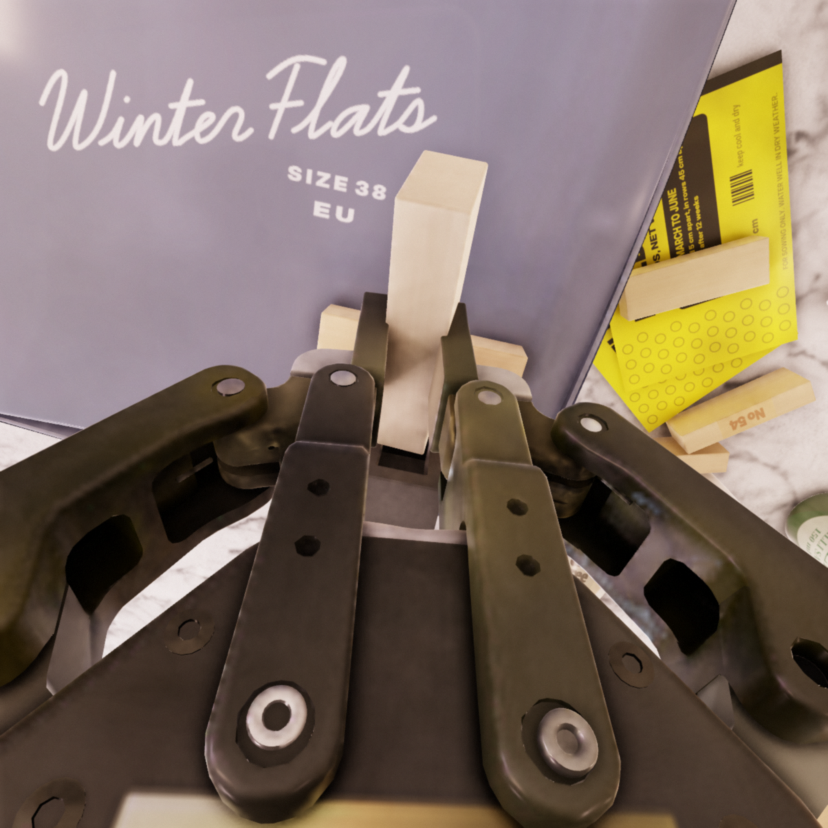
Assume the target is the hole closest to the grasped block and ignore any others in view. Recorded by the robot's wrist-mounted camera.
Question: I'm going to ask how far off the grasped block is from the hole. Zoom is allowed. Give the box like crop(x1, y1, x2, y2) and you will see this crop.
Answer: crop(180, 20, 660, 500)
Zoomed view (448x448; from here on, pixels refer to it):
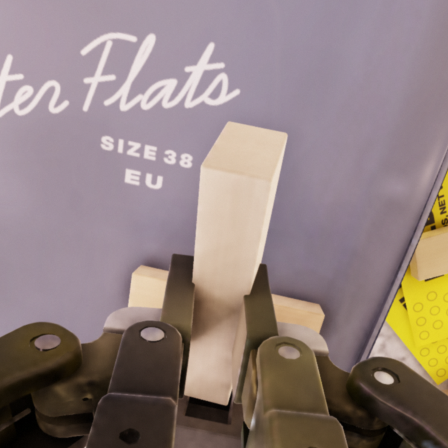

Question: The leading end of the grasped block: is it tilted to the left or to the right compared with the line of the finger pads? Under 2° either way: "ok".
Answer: ok

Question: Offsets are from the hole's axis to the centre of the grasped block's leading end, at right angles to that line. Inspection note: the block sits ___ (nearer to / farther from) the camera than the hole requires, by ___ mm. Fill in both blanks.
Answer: Farther from, 6 mm

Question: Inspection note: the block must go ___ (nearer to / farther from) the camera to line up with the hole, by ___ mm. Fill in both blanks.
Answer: Nearer to, 6 mm

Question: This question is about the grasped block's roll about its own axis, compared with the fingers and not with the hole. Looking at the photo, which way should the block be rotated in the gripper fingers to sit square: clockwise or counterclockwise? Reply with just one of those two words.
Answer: counterclockwise

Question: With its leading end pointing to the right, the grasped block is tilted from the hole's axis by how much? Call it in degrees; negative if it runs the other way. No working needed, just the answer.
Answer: 2

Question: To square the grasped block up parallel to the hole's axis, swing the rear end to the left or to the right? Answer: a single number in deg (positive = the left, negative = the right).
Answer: -2

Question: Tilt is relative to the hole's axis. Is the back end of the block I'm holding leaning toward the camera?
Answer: Yes.

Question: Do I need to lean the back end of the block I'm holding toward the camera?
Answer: No.

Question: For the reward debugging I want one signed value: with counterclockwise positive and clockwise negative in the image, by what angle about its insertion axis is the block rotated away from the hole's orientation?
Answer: -6°

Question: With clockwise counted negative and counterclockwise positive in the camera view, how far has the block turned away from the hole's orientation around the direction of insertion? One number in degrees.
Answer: -6°
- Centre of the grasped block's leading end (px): [214, 373]
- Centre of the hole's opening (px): [210, 400]
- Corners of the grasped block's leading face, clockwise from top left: [202, 342], [242, 352], [227, 406], [183, 395]
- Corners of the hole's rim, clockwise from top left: [192, 378], [234, 387], [231, 425], [182, 415]
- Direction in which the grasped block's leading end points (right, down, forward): [-0.10, 0.66, 0.75]
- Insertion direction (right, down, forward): [-0.19, 0.89, 0.42]
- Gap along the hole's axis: 7 mm
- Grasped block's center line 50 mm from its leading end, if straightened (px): [245, 223]
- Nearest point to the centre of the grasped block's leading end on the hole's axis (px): [214, 381]
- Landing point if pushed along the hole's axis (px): [210, 391]
